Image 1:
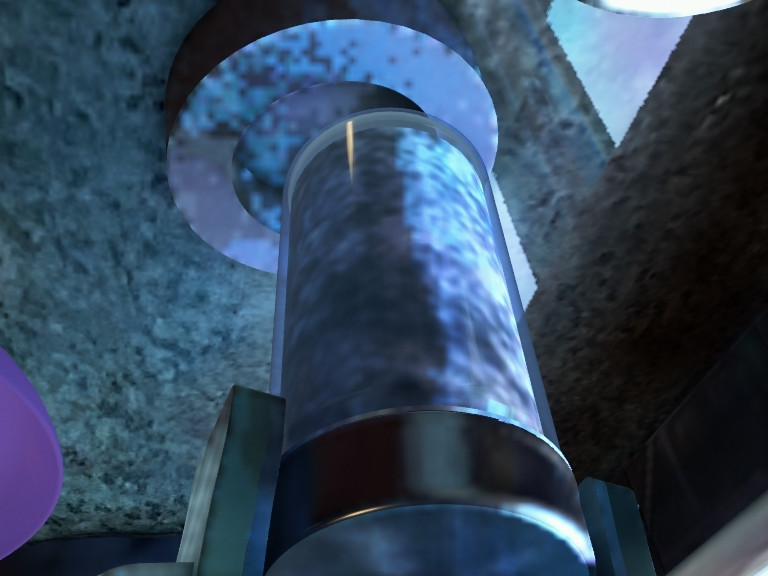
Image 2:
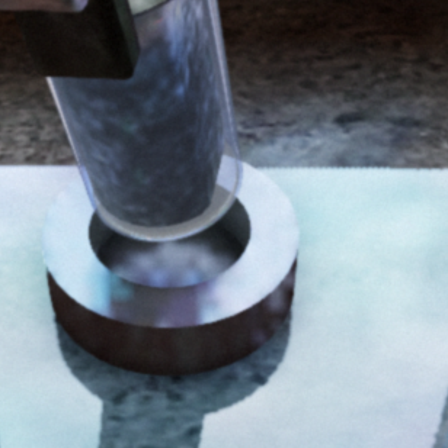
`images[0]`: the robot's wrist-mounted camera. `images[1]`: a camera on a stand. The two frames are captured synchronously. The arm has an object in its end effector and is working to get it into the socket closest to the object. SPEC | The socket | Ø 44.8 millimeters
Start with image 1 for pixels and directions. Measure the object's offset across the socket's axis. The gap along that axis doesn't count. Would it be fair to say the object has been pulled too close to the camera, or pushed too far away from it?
pushed
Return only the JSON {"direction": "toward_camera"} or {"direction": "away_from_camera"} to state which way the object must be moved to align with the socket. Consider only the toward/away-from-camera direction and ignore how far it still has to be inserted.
{"direction": "toward_camera"}
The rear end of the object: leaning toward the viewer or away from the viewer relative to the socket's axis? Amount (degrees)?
Toward, 10°
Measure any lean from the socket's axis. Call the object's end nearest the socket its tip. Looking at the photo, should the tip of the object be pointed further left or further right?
It should be pointed further left.
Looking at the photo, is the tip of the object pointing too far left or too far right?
It's pointing too far right.
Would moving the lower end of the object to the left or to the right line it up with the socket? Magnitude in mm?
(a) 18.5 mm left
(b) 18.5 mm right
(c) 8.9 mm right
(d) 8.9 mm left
d
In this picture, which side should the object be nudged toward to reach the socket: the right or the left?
It should be nudged toward the left.
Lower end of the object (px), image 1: (386, 193)
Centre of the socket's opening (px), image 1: (337, 169)
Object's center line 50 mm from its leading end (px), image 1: (402, 365)
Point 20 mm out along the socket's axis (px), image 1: (351, 235)
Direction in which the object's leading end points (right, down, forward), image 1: [-0.05, -0.65, 0.75]
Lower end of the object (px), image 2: (166, 184)
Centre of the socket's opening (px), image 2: (169, 227)
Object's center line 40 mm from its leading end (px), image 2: (140, 81)
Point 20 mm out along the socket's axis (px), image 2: (167, 172)
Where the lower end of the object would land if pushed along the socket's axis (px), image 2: (167, 204)
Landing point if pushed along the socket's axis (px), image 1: (379, 168)
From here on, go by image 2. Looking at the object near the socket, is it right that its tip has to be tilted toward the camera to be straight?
Yes
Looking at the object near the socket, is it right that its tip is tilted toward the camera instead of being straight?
No
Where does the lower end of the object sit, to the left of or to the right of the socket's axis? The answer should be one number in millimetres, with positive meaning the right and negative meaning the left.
-0.3
